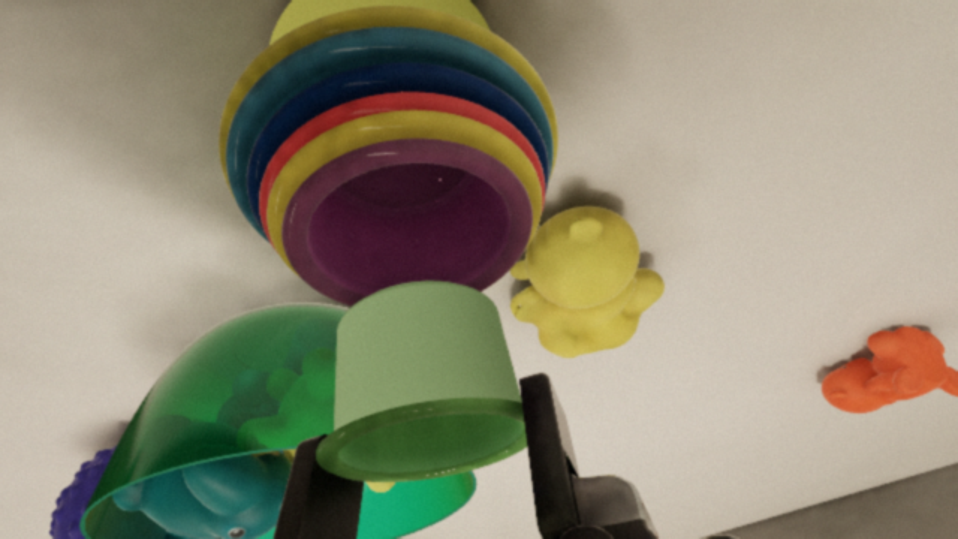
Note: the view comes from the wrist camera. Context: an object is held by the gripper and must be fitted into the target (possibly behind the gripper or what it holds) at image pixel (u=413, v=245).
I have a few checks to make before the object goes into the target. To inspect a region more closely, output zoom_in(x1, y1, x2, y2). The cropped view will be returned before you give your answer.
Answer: zoom_in(210, 100, 630, 520)
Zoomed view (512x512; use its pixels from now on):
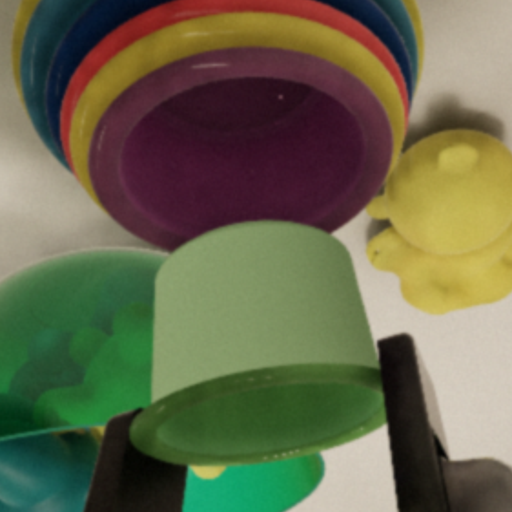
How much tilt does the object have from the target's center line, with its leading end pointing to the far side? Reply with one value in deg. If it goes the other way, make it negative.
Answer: -3.7
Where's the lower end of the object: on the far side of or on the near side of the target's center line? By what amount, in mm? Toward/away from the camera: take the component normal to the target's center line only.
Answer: 30.1 mm to the far side
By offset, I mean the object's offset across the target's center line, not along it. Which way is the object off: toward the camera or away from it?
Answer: Away from the camera, 30.1 mm.
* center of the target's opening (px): (247, 177)
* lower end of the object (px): (254, 268)
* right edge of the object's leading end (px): (345, 256)
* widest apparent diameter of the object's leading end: 186 px
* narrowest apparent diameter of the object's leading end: 93 px
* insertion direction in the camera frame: [-0.17, -0.77, 0.61]
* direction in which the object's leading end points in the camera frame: [-0.16, -0.81, 0.56]
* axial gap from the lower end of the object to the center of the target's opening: 1.6 mm
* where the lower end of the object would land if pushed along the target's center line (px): (254, 262)
